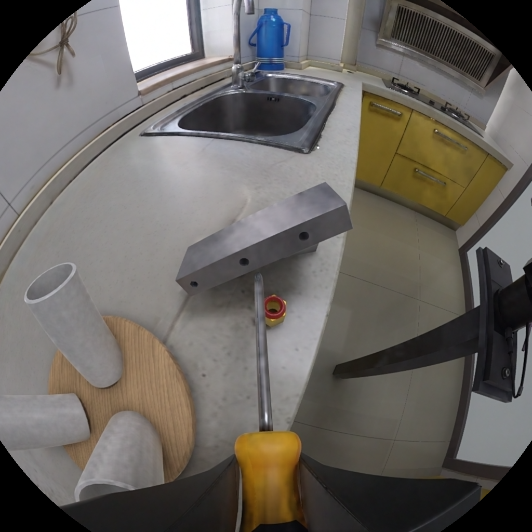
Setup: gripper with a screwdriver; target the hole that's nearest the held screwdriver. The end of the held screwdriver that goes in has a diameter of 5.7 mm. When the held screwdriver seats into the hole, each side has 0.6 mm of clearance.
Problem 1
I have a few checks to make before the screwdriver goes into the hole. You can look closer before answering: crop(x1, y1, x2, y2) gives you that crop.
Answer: crop(210, 240, 310, 340)
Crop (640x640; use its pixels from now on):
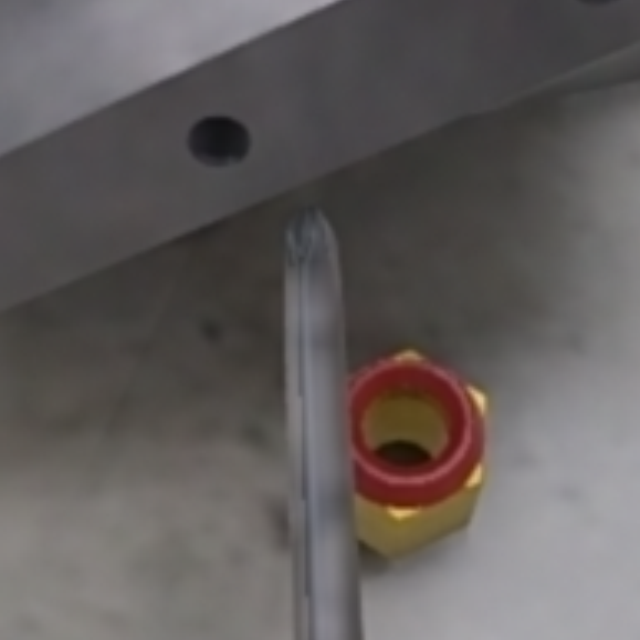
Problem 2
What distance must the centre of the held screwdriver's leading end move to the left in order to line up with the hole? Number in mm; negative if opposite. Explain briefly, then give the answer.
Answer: Leading end at (309, 204), hole at (219, 141)
Gap along the axis ≈ 5.0 mm
Pushed straight in, it lands at (308, 175)
Its miss has a component of 89.1 px to the right
Scale that way ≈ 9.14 px/mm
Offset = 89.1 / 9.14 = 9.7 mm
=> 9.7
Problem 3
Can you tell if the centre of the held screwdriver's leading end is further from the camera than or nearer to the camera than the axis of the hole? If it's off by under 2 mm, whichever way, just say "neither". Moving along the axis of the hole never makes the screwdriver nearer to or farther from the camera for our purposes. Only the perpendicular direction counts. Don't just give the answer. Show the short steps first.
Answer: Leading end at (309, 204), hole at (219, 141)
Gap along the axis ≈ 5.0 mm
Pushed straight in, it lands at (308, 175)
Its miss has a component of 34.9 px further from the camera
Scale that way ≈ 7.24 px/mm
Offset = 34.9 / 7.24 = 4.8 mm
=> Further
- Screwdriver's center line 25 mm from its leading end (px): (316, 376)
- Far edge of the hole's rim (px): (219, 167)
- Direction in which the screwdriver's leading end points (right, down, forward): [-0.05, -0.63, 0.78]
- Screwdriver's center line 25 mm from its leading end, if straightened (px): (318, 375)
